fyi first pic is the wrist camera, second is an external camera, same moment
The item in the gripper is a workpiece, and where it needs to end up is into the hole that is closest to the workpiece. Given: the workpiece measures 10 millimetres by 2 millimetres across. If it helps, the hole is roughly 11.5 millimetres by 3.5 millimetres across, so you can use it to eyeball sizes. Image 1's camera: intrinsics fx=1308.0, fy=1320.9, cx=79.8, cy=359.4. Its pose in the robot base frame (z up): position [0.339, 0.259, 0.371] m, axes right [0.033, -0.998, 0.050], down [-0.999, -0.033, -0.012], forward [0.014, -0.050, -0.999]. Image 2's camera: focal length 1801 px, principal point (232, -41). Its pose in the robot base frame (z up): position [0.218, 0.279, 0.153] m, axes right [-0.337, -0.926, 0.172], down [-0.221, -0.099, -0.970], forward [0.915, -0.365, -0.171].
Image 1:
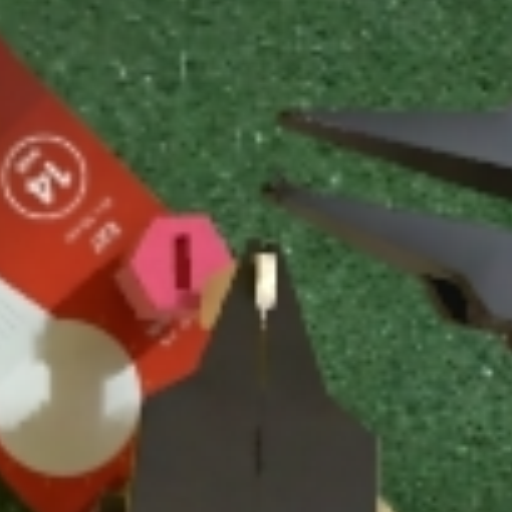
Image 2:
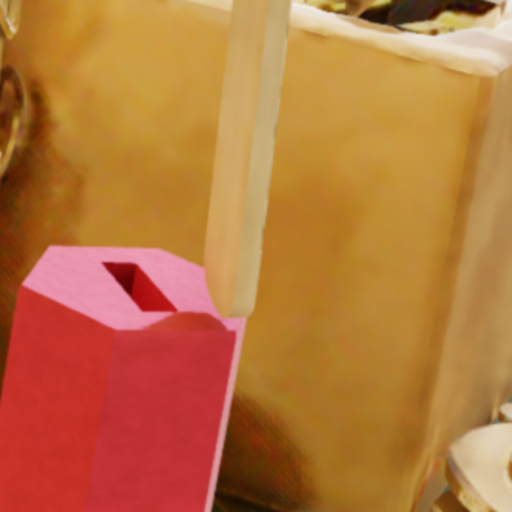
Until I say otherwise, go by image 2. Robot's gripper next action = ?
Swing the workpiece's back end 3.5° right and 4.6° farther from the camera, pivoting on its leading end. Turn it 6.8° counterclockwise, as seen from its back end. Move the workpiece 7.9 mm left and 5.9 mm farther from the camera. Then slide it straight in.
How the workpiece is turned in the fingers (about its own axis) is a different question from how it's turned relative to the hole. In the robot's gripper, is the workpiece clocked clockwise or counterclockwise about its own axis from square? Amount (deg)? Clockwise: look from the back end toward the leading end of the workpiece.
3.1° counterclockwise
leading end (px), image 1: (205, 302)
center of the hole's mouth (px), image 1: (181, 262)
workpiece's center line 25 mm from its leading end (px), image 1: (213, 301)
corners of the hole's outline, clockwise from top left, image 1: (173, 235), (189, 234), (190, 289), (174, 289)
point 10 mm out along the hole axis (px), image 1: (188, 258)
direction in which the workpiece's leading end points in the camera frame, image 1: [0.04, -0.04, 1.00]
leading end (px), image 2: (226, 306)
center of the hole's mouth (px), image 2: (139, 286)
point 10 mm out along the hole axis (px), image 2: (157, 181)
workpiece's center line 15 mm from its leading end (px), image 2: (244, 145)
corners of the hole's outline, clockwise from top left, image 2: (100, 262), (135, 262), (179, 312), (142, 311)
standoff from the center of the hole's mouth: 1.8 mm
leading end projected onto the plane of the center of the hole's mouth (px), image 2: (222, 325)
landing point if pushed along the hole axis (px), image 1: (204, 303)
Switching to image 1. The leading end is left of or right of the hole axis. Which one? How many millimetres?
4.9 mm right
